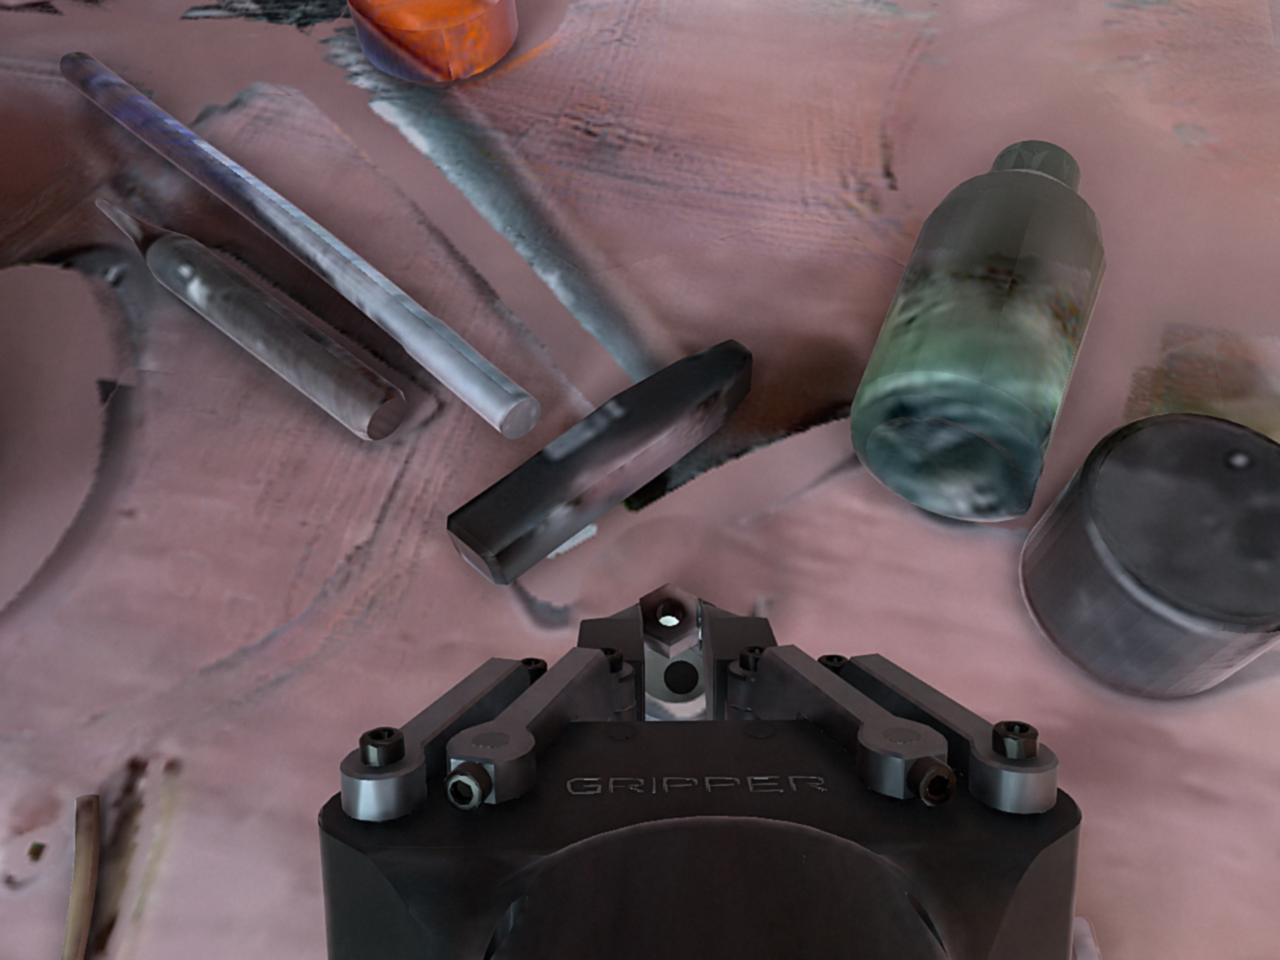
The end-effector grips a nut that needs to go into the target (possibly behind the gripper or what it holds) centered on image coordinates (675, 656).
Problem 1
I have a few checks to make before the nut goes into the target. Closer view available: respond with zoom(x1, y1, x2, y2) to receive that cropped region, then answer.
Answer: zoom(560, 550, 790, 780)
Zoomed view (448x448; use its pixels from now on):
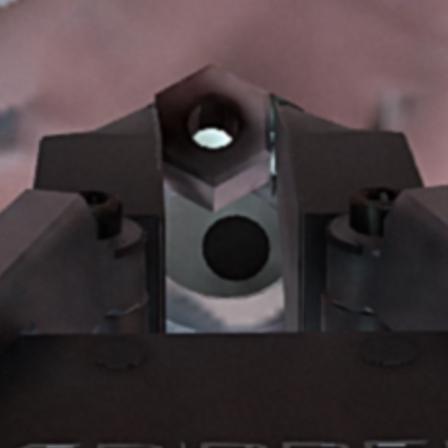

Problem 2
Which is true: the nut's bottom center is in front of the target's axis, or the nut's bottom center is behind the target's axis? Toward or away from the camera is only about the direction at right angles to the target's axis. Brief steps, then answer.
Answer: Bottom at (211, 153), target at (224, 208)
Gap along the axis ≈ 27.3 mm
Pushed straight in, it lands at (208, 228)
Its miss has a component of 21.6 px toward the viewer
Scale that way ≈ 7.01 px/mm
Offset = 21.6 / 7.01 = 3.1 mm
=> In front

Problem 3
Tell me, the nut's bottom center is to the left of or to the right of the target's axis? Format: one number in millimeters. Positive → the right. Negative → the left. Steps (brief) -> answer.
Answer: Bottom at (211, 153), target at (224, 208)
Gap along the axis ≈ 27.3 mm
Pushed straight in, it lands at (208, 228)
Its miss has a component of 14.9 px to the left
Scale that way ≈ 7.34 px/mm
Offset = 14.9 / 7.34 = 2.0 mm
=> -2.0
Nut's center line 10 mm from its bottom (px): (213, 122)
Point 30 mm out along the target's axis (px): (229, 122)
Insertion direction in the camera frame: [0.01, 0.51, 0.86]
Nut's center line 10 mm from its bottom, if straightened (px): (212, 122)
